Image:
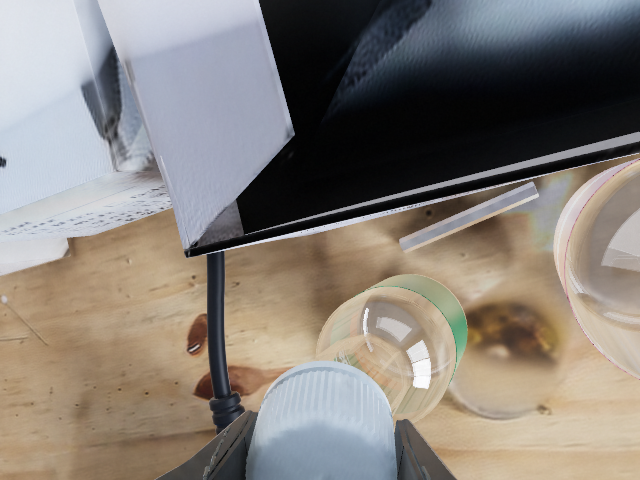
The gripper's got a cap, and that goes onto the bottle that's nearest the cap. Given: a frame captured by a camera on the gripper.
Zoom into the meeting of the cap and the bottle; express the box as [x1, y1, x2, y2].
[200, 270, 410, 480]
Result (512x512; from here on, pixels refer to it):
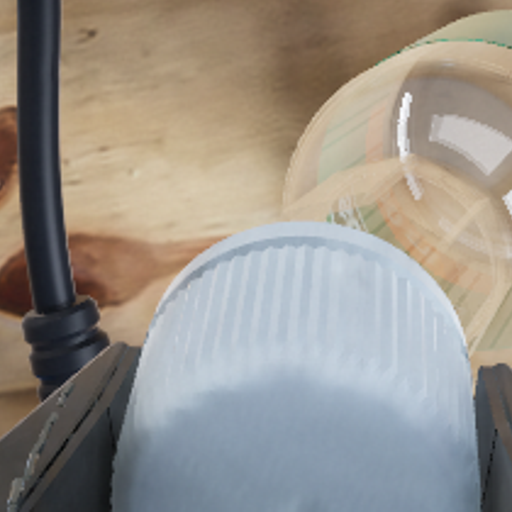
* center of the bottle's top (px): (354, 312)
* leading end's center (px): (306, 368)
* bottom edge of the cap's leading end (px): (307, 509)
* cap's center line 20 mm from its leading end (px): (294, 496)
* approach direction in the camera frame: [0.32, -0.07, 0.94]
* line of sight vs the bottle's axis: 24°
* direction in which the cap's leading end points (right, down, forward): [0.06, -0.26, 0.96]
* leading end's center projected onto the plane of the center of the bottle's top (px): (353, 315)
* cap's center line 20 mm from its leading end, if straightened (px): (232, 450)
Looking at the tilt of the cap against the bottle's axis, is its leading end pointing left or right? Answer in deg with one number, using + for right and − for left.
-15
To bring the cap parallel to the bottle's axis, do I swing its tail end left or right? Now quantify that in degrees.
left, 15°
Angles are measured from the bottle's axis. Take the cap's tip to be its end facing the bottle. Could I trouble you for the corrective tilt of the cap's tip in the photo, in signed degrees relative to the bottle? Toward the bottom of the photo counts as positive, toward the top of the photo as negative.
+11°
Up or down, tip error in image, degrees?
Up 11°
